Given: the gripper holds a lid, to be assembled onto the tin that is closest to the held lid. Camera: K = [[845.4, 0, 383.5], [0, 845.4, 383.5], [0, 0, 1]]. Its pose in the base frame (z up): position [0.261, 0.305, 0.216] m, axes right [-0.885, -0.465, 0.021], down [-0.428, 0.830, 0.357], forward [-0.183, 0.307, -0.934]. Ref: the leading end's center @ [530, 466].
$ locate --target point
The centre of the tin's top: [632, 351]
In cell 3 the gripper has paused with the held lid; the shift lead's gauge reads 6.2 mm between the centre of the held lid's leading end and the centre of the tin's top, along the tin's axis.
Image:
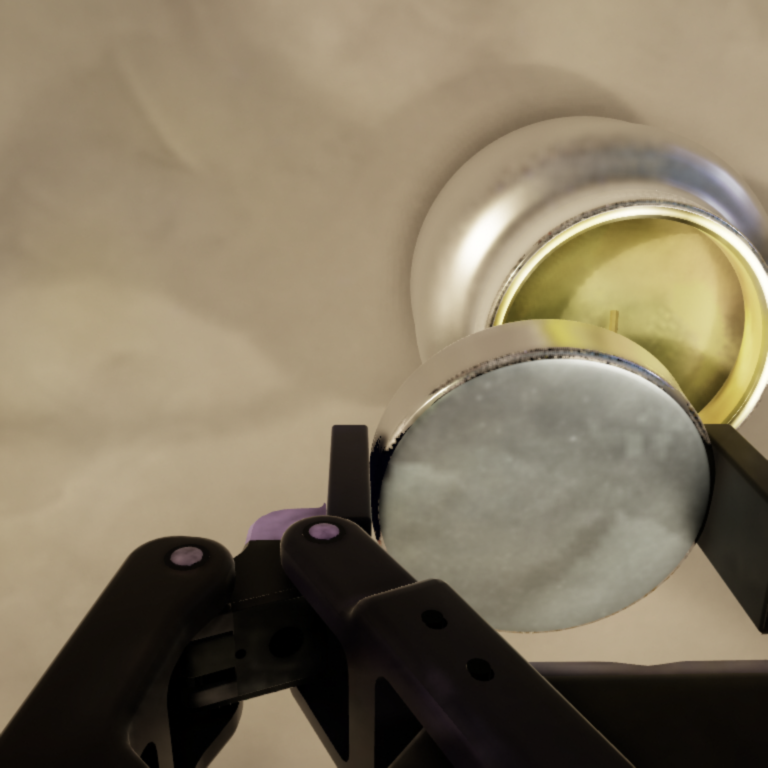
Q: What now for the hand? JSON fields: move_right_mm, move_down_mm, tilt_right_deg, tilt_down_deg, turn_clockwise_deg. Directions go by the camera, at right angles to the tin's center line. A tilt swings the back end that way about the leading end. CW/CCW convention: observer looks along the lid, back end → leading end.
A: {"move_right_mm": 19.7, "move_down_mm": -21.7, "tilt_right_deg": 0, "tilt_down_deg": -6, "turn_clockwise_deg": 0}
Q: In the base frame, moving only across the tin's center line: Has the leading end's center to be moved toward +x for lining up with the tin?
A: No
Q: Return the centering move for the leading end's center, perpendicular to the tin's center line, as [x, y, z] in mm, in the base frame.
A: [-7.4, -28.4, 0.0]
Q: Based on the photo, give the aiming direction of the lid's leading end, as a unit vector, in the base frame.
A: [0.05, -0.10, -0.99]
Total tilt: 6°
